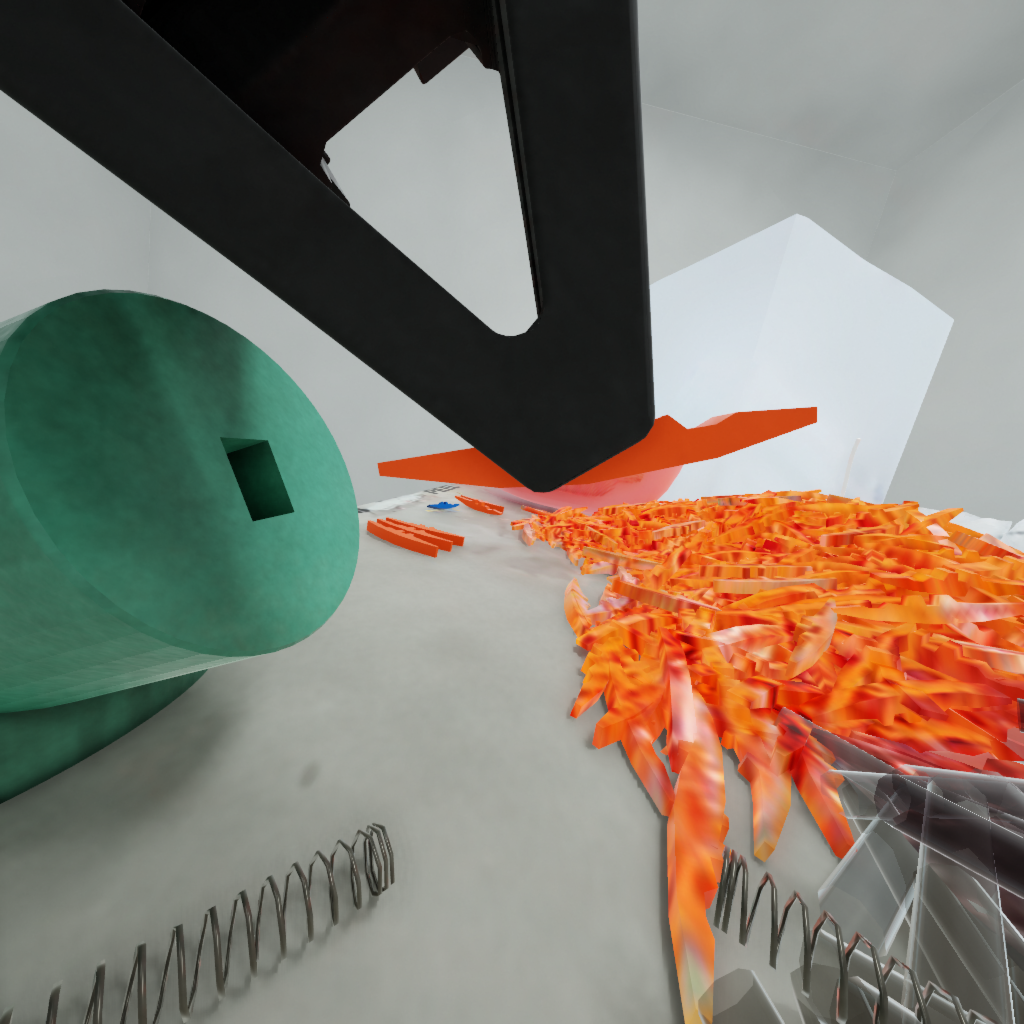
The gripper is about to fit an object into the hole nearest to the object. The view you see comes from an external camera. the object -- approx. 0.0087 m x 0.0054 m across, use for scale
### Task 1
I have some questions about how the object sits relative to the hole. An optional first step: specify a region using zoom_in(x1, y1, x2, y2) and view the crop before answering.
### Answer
zoom_in(80, 290, 590, 800)
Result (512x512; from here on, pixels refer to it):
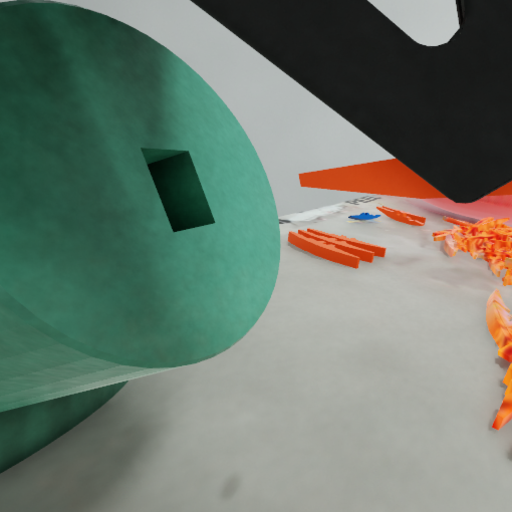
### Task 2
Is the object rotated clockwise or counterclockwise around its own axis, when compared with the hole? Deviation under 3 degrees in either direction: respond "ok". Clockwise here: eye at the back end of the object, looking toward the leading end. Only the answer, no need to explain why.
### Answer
ok
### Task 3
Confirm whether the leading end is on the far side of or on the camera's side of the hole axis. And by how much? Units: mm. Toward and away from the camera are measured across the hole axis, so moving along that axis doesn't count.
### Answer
Camera's side, 6 mm
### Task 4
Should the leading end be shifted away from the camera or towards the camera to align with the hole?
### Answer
Away
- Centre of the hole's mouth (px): x=181, y=188
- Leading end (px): x=309, y=180
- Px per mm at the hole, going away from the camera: 5.2
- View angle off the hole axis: 51 degrees
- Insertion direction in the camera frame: [-0.96, 0.26, 0.11]
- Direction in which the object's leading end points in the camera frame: [-0.99, 0.12, 0.10]
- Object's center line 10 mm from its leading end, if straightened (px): x=385, y=157
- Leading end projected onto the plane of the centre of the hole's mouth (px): x=163, y=224
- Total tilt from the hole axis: 8 degrees
